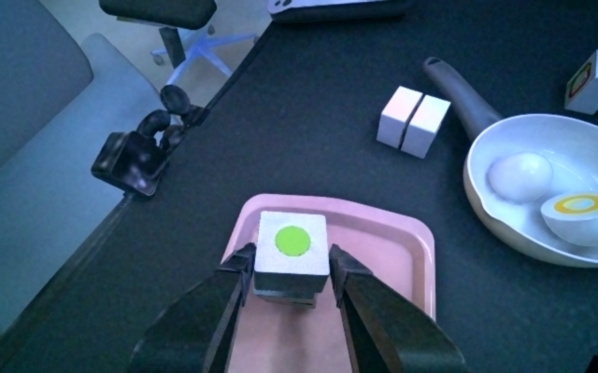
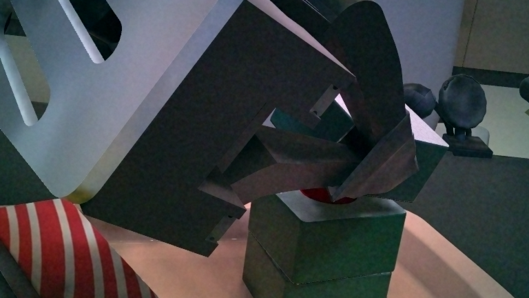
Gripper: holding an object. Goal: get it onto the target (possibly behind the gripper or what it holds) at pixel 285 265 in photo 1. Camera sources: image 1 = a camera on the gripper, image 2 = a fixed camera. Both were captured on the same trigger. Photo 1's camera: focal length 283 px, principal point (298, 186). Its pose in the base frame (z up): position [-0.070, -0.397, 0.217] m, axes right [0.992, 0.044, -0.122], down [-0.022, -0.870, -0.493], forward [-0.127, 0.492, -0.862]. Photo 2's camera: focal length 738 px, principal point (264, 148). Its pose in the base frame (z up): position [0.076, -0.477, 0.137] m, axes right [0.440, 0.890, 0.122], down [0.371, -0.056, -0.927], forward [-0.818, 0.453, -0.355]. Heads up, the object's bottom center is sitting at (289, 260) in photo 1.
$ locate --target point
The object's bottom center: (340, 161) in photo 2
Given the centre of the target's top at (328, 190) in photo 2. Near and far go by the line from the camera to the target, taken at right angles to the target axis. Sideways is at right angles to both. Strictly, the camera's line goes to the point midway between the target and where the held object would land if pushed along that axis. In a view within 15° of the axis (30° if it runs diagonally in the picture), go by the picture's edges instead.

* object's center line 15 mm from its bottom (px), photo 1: (291, 246)
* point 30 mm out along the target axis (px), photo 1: (276, 250)
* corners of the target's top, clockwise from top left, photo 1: (260, 235), (317, 237), (314, 299), (251, 294)
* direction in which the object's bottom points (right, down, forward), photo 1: [-0.11, 0.69, 0.72]
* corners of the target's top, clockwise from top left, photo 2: (252, 169), (349, 164), (410, 212), (303, 222)
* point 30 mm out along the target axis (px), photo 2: (343, 100)
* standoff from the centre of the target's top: 12 mm
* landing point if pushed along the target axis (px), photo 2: (334, 196)
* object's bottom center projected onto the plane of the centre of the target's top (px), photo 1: (292, 265)
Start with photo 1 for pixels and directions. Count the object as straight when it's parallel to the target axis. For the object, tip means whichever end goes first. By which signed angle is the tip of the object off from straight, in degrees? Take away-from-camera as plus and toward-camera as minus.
-5.5°
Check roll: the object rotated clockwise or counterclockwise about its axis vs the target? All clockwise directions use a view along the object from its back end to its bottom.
counterclockwise
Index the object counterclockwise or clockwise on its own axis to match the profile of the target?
clockwise
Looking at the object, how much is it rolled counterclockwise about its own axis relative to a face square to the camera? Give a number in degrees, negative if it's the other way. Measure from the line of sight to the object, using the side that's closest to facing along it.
6.8
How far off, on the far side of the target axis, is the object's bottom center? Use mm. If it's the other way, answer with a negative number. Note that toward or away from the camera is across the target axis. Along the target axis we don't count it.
-3
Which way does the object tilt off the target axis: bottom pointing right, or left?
left
